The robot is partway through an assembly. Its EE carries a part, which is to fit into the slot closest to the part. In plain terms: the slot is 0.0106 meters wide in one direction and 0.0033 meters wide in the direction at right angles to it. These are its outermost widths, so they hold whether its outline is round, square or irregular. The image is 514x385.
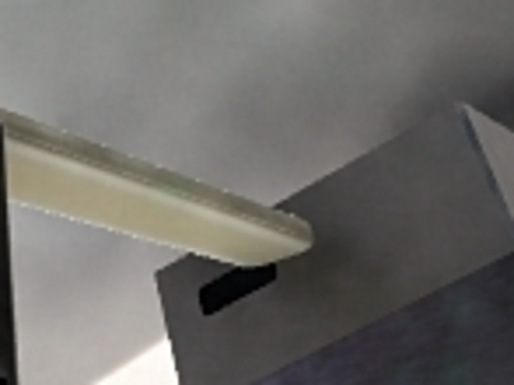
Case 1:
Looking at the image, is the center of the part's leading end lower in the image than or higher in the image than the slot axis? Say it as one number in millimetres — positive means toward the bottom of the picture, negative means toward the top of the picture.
-5.5

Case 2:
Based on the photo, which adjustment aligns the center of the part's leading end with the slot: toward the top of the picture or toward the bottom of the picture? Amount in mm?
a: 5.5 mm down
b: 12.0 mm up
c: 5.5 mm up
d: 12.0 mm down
a

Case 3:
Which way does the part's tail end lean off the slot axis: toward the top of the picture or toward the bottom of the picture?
Down

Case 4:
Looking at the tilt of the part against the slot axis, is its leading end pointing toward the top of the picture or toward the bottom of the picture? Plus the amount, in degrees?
4 degrees up

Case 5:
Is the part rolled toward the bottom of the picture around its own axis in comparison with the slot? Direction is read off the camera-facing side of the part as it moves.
Yes

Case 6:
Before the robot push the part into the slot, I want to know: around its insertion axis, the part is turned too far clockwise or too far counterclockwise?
Too far clockwise

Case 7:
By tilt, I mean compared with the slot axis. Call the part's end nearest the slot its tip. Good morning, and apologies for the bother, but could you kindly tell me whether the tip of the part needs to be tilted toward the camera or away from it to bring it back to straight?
Toward

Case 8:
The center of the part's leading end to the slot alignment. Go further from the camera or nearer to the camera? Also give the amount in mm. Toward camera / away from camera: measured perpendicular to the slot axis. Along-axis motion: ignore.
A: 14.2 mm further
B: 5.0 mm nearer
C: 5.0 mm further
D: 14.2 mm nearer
C

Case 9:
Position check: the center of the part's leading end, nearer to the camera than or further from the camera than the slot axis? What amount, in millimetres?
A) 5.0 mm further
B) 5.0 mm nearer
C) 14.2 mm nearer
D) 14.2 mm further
B
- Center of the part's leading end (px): [284, 247]
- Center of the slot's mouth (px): [237, 283]
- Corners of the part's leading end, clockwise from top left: [248, 247], [315, 222], [322, 246], [254, 271]
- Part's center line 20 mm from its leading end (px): [177, 212]
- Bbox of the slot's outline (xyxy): [198, 251, 277, 315]

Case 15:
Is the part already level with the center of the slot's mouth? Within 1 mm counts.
Yes
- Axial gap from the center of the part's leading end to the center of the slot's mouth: 0.7 mm
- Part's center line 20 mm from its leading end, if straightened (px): [162, 191]
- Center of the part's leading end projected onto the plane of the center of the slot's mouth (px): [288, 248]
